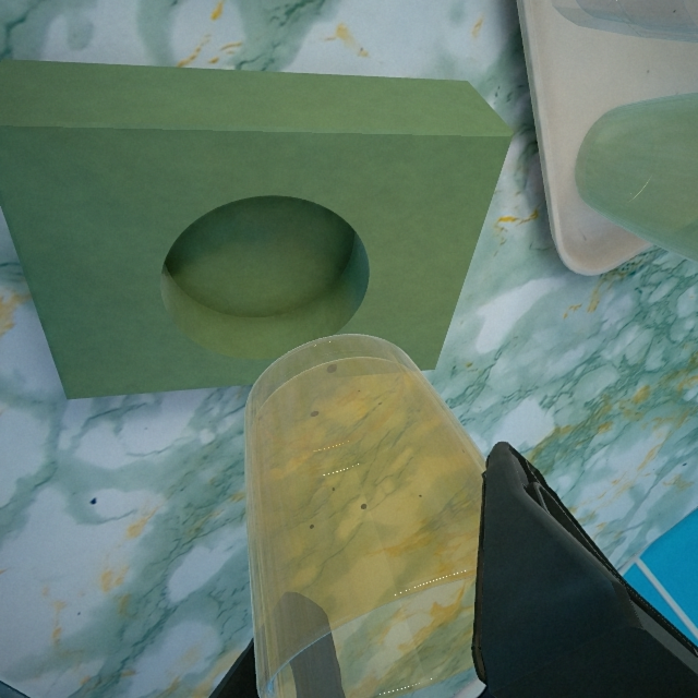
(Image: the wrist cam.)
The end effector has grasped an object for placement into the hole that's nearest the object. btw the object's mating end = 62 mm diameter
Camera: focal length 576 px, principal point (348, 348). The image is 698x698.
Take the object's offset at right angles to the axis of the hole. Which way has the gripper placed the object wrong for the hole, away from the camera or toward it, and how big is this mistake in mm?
Away from the camera, 25.0 mm.
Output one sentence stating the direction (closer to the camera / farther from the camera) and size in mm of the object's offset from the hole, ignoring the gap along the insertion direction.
The object is 25.0 mm farther from the camera.
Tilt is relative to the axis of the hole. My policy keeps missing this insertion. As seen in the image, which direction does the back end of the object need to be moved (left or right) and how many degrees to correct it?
Left, 4 degrees
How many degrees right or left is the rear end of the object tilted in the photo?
4° right.
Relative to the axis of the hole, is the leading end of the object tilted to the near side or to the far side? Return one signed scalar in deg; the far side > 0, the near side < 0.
0
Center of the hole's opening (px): (269, 287)
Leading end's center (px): (330, 394)
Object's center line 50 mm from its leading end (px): (381, 535)
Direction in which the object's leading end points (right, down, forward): [-0.29, -0.68, 0.67]
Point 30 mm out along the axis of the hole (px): (281, 354)
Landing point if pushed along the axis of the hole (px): (314, 333)
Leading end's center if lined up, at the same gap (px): (281, 350)
